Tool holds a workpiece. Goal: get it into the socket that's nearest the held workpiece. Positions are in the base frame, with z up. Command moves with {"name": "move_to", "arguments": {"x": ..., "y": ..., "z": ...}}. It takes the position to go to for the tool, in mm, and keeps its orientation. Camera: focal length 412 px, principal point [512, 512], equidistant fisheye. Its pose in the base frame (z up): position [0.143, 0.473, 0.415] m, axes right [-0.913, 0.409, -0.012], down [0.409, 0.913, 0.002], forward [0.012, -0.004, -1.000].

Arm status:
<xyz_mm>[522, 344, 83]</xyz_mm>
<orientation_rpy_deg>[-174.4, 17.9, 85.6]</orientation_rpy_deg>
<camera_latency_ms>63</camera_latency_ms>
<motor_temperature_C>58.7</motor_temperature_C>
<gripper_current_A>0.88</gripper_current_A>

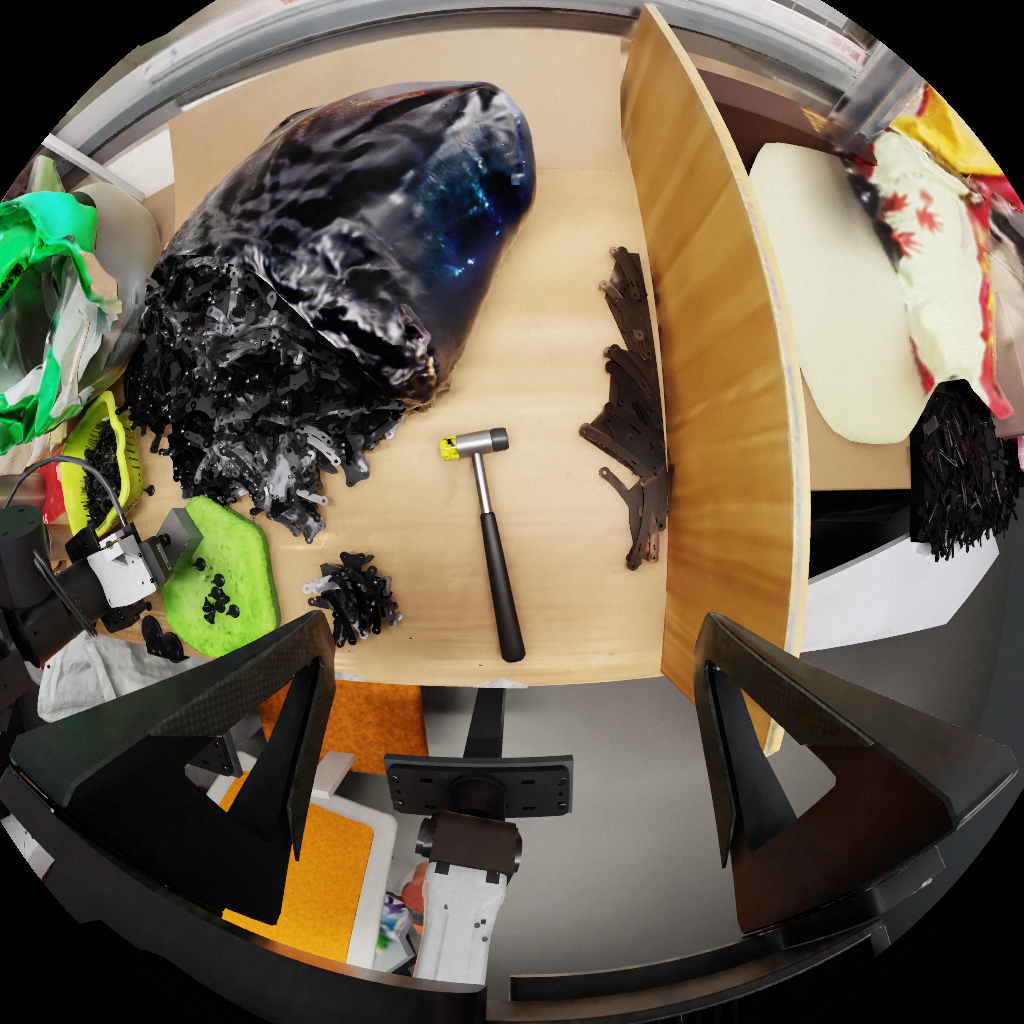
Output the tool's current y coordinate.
344
